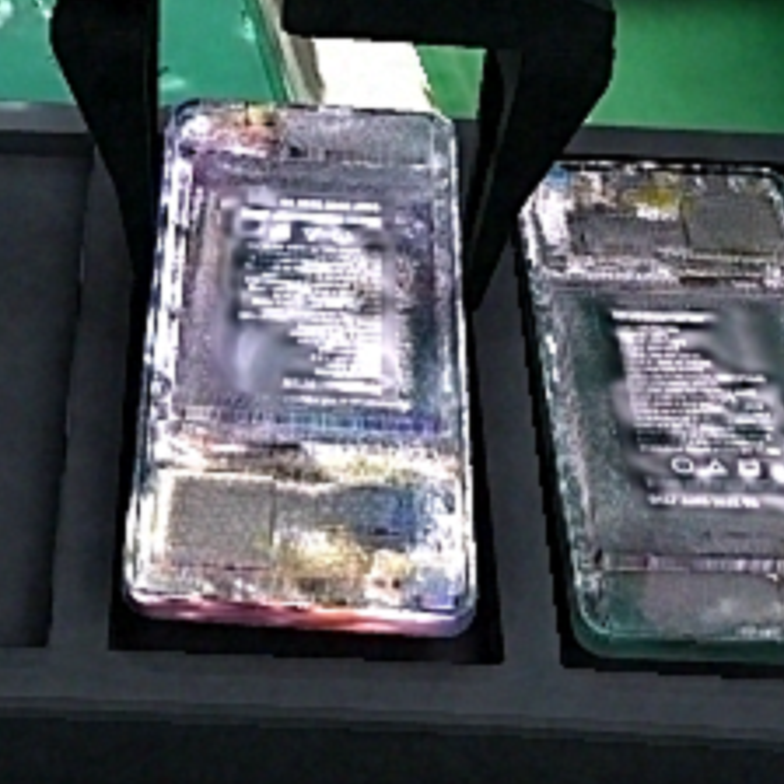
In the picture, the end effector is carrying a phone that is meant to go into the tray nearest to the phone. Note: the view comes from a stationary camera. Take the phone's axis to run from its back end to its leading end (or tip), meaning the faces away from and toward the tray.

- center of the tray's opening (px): (301, 368)
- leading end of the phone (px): (304, 348)
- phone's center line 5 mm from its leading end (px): (305, 333)
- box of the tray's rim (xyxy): [101, 135, 508, 670]
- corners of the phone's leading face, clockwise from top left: (168, 115), (452, 132), (476, 642), (118, 619)
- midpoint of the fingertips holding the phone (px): (306, 291)
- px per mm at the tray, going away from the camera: 2.8
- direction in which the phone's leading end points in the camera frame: [-0.03, 0.73, 0.68]
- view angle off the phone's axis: 44°
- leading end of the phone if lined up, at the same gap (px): (303, 347)
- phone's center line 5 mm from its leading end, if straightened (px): (306, 332)
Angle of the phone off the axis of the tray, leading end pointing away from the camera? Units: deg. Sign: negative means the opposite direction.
3
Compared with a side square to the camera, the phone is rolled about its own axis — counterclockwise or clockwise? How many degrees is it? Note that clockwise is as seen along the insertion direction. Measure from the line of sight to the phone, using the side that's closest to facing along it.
3° counterclockwise
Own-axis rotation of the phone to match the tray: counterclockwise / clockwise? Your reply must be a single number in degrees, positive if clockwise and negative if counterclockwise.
-1
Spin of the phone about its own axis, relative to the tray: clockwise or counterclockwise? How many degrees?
1° clockwise
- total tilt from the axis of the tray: 3°
